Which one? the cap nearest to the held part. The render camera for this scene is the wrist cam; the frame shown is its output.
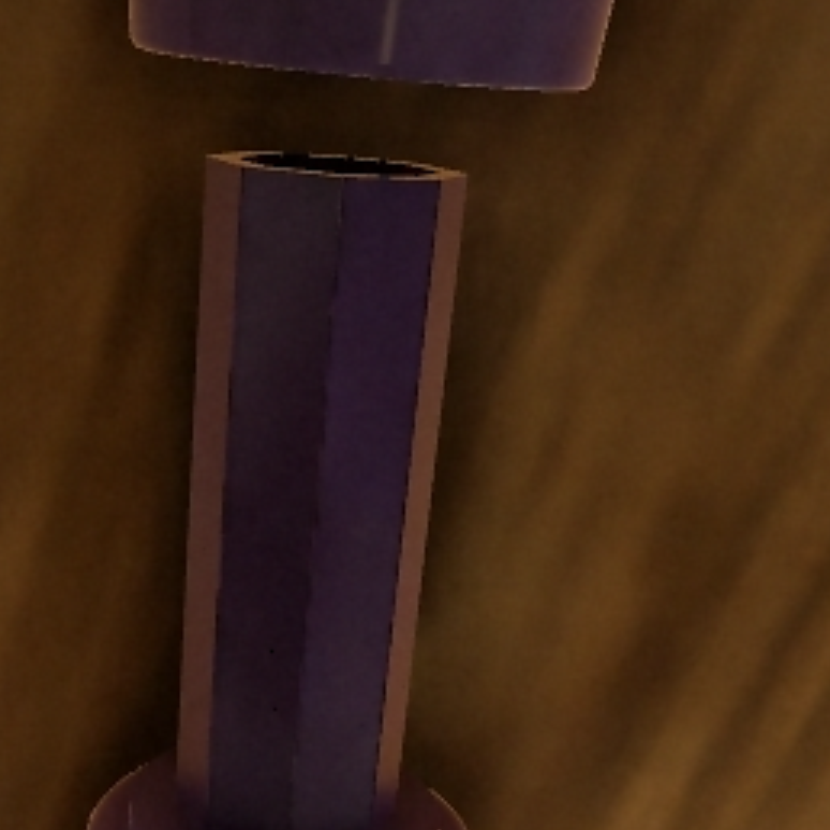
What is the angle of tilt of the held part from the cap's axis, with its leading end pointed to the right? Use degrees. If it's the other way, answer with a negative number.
-1
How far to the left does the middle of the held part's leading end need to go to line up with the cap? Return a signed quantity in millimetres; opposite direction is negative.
0
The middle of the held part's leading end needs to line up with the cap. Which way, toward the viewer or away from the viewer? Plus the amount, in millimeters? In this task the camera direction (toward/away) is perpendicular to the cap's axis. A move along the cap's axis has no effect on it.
Unclear from this view: probably between 13 mm toward and 1 mm away. I'd look again from closer, or from another side.
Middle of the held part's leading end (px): (337, 164)
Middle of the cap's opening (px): (360, 68)
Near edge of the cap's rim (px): (360, 75)
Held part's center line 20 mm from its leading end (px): (294, 688)
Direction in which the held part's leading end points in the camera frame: [0.07, -0.93, -0.37]
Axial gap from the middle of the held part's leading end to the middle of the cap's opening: 3 mm
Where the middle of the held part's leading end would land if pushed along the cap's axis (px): (347, 64)
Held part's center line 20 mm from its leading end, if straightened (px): (284, 683)
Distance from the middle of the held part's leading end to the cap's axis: 2 mm
